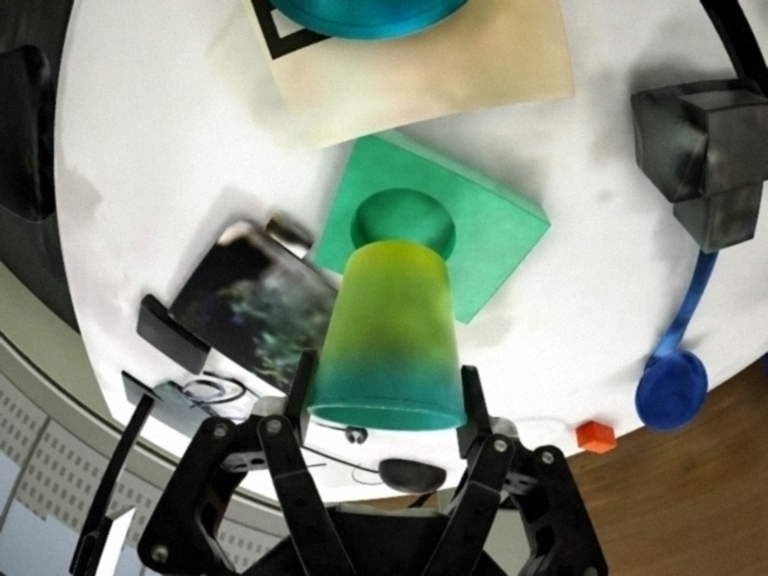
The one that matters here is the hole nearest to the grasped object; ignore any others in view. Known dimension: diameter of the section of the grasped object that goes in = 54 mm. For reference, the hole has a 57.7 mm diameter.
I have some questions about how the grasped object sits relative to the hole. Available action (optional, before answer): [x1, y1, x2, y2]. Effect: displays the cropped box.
[210, 140, 570, 500]
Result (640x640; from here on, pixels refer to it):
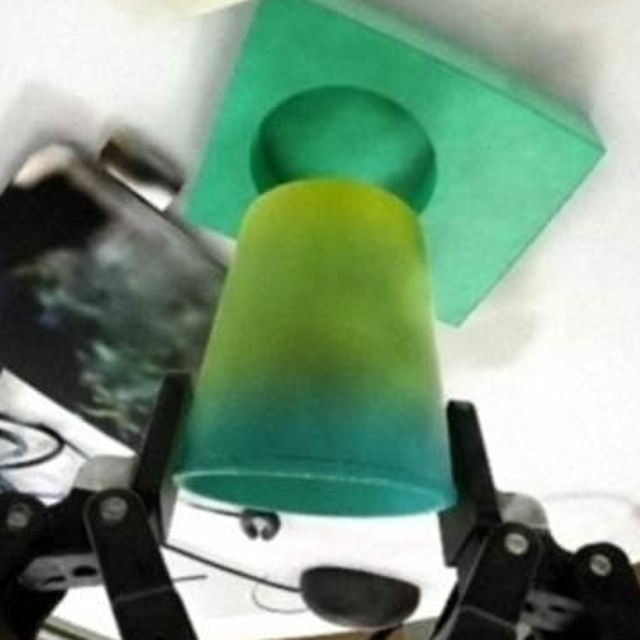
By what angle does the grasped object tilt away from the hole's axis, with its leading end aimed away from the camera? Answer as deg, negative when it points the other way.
-16
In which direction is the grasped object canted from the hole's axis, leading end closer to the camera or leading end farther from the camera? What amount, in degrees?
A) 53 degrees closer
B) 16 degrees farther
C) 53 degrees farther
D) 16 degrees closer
D
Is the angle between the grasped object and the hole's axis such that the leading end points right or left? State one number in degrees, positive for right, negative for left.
-5
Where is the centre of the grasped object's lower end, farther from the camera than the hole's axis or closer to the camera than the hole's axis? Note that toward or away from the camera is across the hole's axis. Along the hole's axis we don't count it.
Farther
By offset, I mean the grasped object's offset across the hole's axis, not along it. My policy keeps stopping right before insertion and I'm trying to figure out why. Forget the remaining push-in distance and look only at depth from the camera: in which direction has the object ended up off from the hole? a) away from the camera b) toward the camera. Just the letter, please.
a
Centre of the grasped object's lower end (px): (333, 231)
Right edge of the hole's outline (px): (434, 189)
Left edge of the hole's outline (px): (249, 154)
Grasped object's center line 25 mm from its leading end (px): (327, 310)
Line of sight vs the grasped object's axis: 56 degrees
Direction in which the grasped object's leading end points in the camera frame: [0.08, -0.85, 0.51]
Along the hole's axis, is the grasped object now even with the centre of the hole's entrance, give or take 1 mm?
No
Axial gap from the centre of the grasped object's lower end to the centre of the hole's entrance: 20 mm
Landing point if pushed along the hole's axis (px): (340, 190)
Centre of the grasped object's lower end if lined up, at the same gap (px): (334, 211)
